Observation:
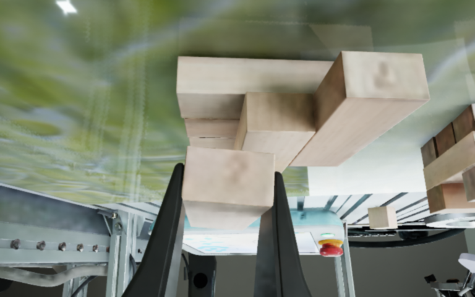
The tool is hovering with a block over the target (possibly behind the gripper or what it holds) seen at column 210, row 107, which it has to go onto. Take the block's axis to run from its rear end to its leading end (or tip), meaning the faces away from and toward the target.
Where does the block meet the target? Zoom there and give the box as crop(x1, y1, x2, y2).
crop(140, 40, 360, 260)
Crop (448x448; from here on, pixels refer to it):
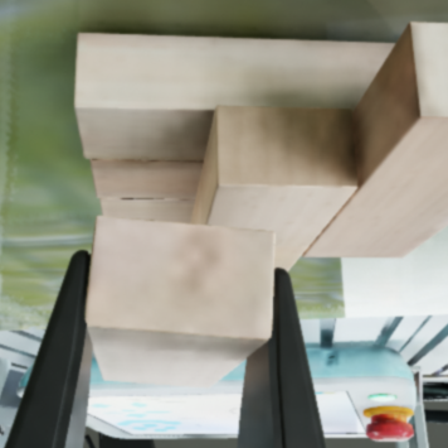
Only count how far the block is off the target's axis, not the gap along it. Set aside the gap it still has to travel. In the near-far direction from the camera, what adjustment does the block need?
Move it nearer the camera.
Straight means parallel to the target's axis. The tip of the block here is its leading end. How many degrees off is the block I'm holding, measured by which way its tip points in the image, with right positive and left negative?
4°
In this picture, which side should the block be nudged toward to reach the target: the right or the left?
It should be nudged toward the left.
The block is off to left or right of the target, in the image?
Right
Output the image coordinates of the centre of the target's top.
[144, 136]
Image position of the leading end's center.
[170, 283]
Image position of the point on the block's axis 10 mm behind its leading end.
[166, 338]
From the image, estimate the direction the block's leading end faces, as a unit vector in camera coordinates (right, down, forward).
[0.06, -0.95, 0.31]
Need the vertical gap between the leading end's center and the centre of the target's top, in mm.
28.1 mm
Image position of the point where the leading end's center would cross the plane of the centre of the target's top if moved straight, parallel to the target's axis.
[171, 140]
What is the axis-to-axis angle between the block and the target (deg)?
4 degrees
